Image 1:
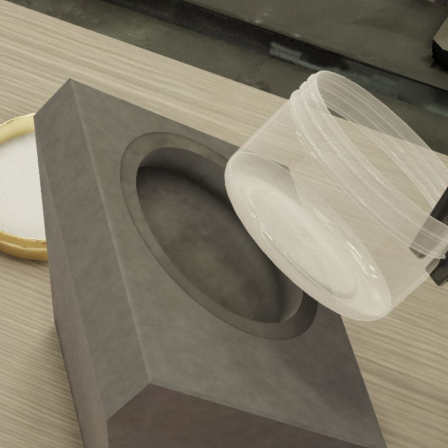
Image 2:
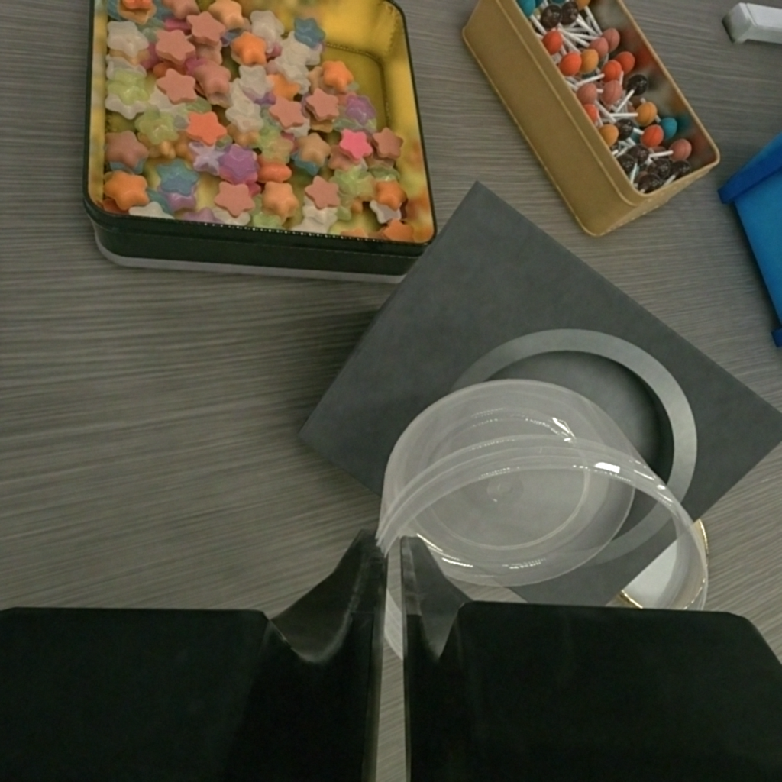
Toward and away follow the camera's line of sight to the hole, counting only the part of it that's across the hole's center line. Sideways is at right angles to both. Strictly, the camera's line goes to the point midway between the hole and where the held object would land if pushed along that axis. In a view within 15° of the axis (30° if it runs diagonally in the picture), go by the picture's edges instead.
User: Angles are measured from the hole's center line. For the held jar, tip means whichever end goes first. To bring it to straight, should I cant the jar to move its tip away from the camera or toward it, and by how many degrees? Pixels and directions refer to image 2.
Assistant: Tip away from the camera, 10.5°
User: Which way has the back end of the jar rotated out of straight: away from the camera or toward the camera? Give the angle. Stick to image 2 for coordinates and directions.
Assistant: Away from the camera, 10.5°
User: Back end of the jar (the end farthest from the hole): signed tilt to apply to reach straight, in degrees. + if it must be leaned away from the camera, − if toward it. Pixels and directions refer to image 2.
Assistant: -10.5°
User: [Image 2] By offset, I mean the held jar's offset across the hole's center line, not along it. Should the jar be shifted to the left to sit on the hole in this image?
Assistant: No
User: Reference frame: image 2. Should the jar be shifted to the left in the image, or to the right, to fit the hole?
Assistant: It should be shifted to the right.
